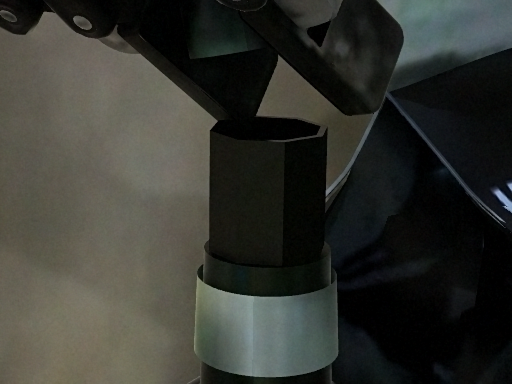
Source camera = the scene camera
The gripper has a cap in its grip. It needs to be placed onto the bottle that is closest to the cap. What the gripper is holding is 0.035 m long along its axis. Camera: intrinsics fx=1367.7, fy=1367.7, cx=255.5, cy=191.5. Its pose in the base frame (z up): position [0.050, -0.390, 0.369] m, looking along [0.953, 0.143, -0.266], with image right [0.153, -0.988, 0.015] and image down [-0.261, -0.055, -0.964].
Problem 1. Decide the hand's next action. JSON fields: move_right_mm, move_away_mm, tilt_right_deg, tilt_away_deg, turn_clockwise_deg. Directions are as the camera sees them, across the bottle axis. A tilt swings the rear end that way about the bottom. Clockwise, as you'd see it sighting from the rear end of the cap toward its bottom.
{"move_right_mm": 1.6, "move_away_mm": 3.0, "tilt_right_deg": 11, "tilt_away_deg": -7, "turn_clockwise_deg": 0}
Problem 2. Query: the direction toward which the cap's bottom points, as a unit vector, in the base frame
[-0.09, -0.21, -0.97]
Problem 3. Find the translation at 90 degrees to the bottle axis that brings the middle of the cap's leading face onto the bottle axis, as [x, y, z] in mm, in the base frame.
[3.2, -1.1, 0.0]
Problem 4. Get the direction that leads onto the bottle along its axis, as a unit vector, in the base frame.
[0.00, 0.00, -1.00]
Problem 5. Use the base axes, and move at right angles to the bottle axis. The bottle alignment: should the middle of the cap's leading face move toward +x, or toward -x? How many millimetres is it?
+x, 3.2 mm
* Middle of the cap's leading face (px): (263, 45)
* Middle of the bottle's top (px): (269, 128)
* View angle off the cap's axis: 88 deg
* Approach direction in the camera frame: [-0.01, 0.96, 0.27]
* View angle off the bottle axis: 77 deg
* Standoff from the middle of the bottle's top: 18.1 mm
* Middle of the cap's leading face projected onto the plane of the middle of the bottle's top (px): (261, 131)
